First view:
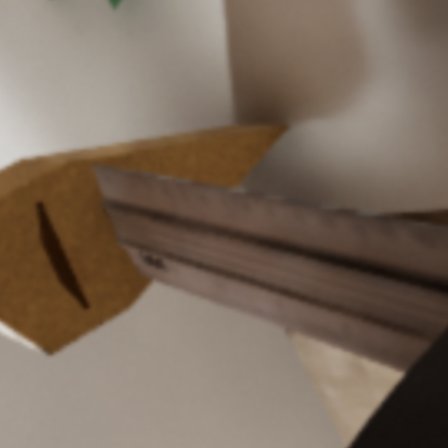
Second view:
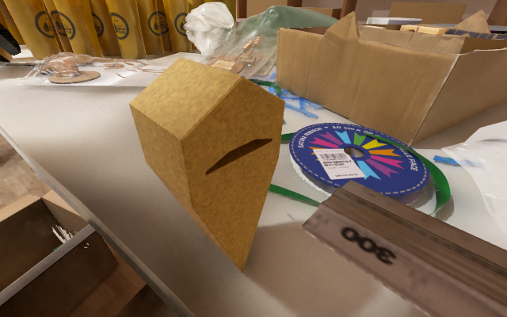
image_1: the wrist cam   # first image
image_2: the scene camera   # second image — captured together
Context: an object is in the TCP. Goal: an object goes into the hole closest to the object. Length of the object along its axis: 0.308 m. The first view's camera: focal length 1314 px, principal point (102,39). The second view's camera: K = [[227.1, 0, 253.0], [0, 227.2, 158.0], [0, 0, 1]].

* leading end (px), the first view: (114,221)
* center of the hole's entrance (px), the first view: (58,258)
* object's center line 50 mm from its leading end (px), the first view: (196,245)
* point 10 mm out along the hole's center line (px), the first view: (71,261)
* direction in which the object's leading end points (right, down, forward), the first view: [-0.36, 0.03, 0.93]
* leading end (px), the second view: (328,198)
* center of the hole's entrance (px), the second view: (242,150)
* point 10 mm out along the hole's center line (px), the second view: (262,162)
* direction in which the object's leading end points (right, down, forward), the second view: [-0.70, -0.38, 0.61]
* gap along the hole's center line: 32 mm
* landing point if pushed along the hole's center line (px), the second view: (259,158)
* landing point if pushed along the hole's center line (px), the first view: (68,214)
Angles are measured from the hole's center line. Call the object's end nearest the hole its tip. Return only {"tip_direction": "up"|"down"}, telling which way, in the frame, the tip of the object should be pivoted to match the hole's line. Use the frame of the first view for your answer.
{"tip_direction": "down"}
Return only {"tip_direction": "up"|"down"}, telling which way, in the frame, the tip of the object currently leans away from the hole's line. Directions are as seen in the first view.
{"tip_direction": "up"}
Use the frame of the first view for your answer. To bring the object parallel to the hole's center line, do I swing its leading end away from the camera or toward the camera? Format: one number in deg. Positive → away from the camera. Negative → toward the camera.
-2
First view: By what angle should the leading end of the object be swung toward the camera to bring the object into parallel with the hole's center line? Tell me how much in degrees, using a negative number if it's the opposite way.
2
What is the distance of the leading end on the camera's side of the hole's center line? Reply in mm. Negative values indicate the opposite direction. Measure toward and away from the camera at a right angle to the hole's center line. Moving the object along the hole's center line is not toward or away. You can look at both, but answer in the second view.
-12
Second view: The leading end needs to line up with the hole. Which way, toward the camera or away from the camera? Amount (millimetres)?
toward, 12 mm
